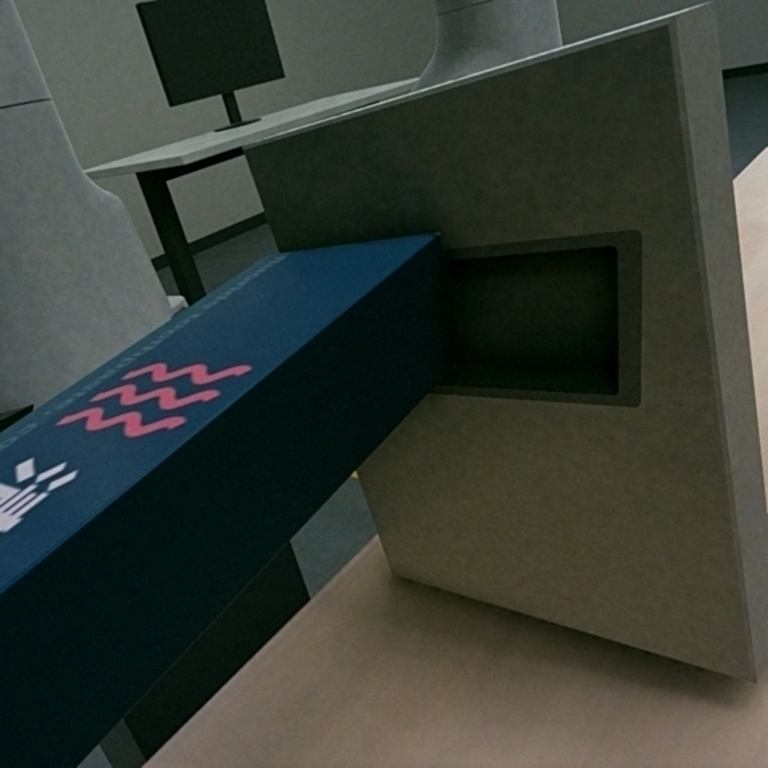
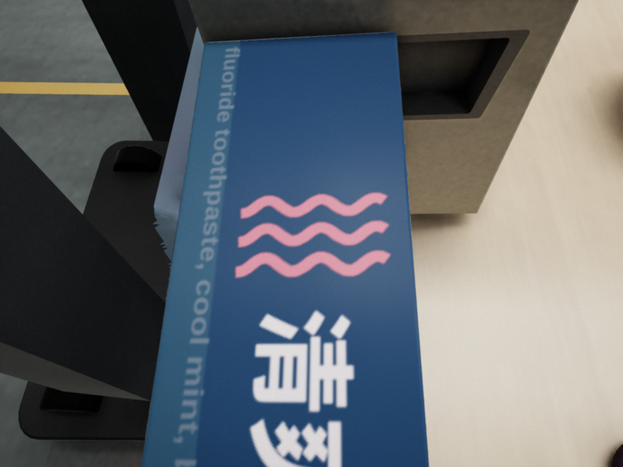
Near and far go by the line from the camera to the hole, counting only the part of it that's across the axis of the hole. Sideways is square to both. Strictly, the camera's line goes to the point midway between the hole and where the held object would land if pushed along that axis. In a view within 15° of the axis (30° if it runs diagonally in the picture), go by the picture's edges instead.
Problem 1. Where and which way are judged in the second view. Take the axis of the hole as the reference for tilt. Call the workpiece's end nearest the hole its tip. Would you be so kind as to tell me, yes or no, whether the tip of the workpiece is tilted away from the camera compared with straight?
No
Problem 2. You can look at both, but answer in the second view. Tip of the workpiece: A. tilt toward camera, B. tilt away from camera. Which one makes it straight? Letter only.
B
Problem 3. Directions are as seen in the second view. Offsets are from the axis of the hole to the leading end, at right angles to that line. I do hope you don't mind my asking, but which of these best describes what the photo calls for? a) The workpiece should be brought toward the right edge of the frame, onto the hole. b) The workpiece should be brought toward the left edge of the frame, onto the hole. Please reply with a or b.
a
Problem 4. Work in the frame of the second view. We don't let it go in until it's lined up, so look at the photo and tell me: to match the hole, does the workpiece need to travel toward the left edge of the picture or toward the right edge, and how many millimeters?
Toward the right edge, 31 mm
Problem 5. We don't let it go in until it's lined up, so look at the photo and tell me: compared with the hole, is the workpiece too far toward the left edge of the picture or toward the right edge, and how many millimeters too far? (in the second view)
Toward the left edge, 31 mm
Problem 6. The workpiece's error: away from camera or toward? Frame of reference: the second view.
Toward the camera.
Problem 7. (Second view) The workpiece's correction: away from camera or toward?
Away from the camera.
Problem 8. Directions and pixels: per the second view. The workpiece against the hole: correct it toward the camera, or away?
away
